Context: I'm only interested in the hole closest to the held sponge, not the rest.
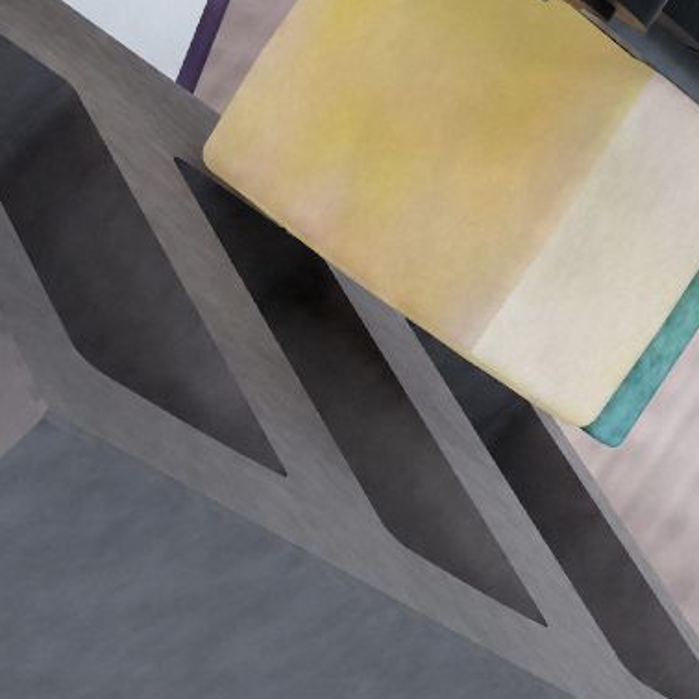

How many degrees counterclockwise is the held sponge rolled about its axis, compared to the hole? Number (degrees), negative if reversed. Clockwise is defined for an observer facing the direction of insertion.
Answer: -6
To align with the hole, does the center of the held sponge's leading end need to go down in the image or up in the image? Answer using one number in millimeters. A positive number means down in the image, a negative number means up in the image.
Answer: 4.4
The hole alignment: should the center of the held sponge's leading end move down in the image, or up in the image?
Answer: Down
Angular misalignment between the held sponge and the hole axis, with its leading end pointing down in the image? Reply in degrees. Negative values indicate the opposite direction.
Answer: 13
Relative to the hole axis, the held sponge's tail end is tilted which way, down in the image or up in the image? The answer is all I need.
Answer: Up
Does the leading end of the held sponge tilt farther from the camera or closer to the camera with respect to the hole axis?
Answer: Closer
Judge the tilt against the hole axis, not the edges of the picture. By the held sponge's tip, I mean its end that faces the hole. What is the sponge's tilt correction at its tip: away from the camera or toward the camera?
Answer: The tip needs 9° away from the camera.
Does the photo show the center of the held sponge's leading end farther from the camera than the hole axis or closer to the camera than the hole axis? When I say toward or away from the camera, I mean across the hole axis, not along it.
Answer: Farther
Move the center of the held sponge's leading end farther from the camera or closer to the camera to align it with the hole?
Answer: Closer
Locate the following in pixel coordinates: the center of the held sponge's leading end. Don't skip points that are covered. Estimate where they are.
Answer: x=390, y=300
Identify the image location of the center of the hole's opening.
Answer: x=353, y=382
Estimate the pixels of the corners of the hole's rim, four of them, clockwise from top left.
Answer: x=165, y=147, x=322, y=255, x=553, y=633, x=391, y=540
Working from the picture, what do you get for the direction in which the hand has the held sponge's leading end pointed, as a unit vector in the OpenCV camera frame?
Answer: [-0.55, 0.83, 0.05]
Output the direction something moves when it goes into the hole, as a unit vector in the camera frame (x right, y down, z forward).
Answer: [-0.72, 0.66, 0.20]
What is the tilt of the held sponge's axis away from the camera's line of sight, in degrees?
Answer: 87°
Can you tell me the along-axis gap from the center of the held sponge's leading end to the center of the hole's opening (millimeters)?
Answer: 10.4 mm
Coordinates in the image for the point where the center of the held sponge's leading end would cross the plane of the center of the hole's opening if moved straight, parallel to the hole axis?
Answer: x=332, y=355
